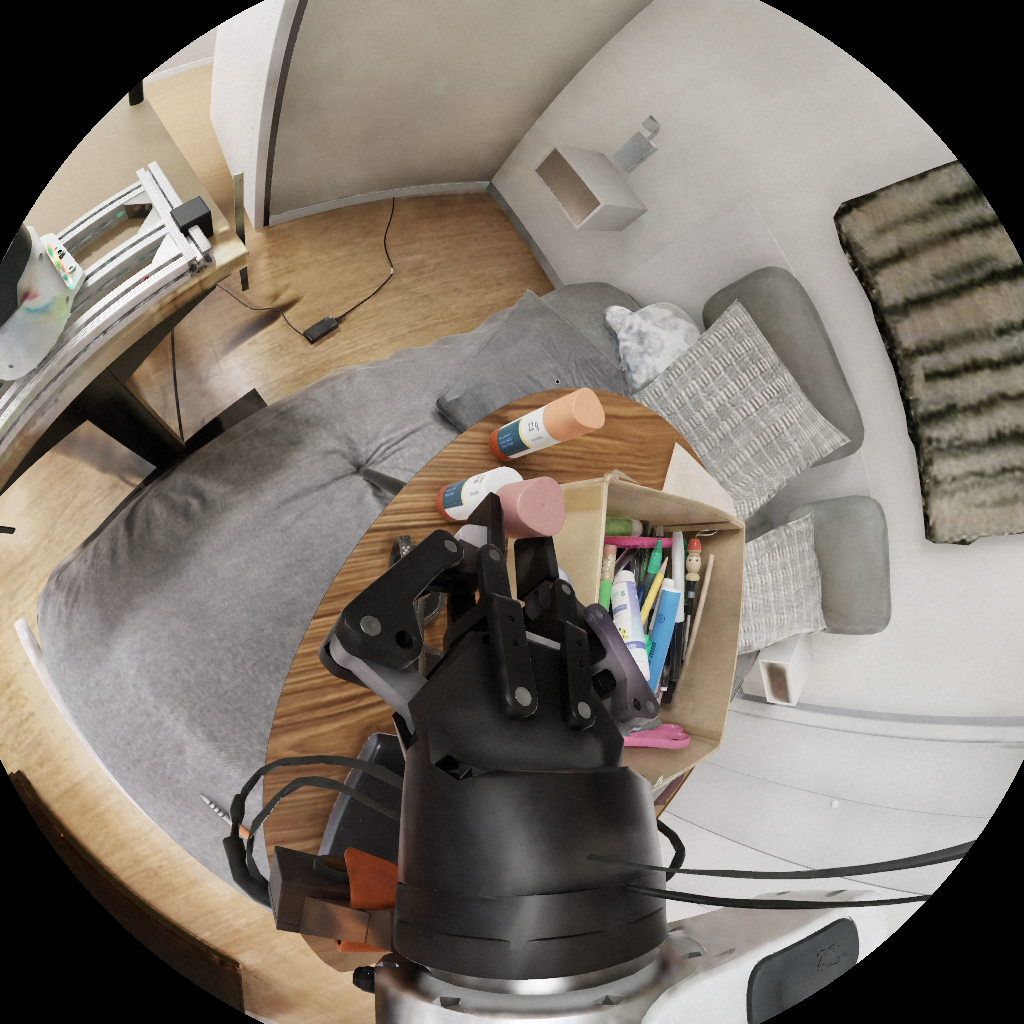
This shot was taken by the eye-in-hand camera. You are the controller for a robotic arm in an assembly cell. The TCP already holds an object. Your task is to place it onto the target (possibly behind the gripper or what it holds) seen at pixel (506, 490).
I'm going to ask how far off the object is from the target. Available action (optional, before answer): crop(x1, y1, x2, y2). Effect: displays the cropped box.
crop(390, 430, 560, 600)
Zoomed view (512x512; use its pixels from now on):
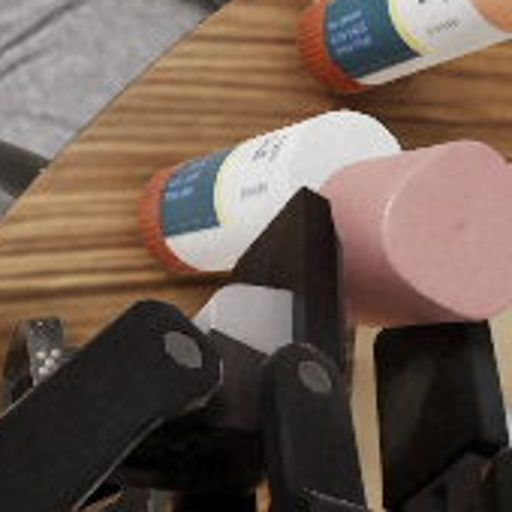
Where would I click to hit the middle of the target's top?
x=351, y=181
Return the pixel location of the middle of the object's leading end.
x=376, y=243
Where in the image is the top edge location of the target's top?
x=337, y=110
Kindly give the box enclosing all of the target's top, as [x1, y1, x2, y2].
[287, 110, 410, 252]
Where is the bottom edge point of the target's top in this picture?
x=364, y=251
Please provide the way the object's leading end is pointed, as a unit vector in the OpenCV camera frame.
[-0.52, 0.08, 0.85]
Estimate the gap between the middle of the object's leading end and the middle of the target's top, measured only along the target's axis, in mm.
25.0 mm
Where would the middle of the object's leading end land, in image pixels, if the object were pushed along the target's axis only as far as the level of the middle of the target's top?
x=303, y=253
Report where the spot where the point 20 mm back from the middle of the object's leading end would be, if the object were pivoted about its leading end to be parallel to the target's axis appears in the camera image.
x=447, y=233
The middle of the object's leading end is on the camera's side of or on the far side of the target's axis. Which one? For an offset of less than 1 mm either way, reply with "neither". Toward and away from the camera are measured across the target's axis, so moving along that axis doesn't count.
Camera's side
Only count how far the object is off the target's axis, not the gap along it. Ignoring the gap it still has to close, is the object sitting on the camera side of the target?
Yes
